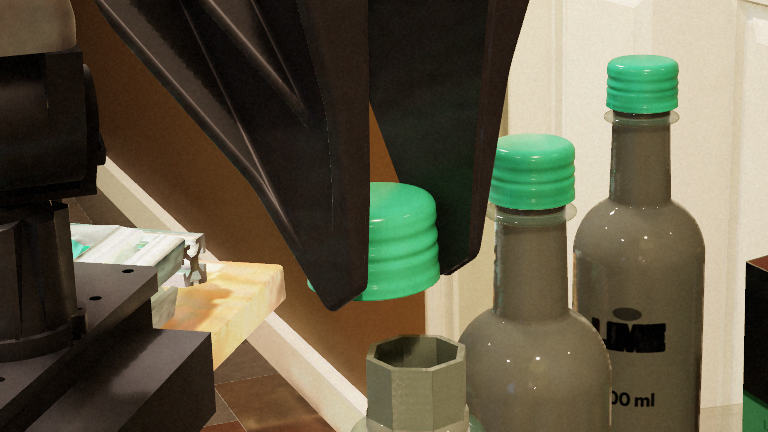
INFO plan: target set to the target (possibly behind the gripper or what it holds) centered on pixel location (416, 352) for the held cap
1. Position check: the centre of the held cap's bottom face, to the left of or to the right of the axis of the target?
left
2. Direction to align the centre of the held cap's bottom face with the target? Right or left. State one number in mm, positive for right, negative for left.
7.8
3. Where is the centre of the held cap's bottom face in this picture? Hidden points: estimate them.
(373, 279)
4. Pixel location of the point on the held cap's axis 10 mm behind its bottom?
(371, 230)
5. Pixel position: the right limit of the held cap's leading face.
(440, 276)
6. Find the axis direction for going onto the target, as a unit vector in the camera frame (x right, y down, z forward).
[0.03, 0.96, 0.29]
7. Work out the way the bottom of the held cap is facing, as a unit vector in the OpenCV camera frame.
[0.05, 0.96, 0.28]
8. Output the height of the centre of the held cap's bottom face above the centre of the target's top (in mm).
15.2 mm
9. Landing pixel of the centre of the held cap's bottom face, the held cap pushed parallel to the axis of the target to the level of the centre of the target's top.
(376, 352)
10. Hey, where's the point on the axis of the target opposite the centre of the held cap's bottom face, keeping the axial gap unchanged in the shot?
(414, 278)
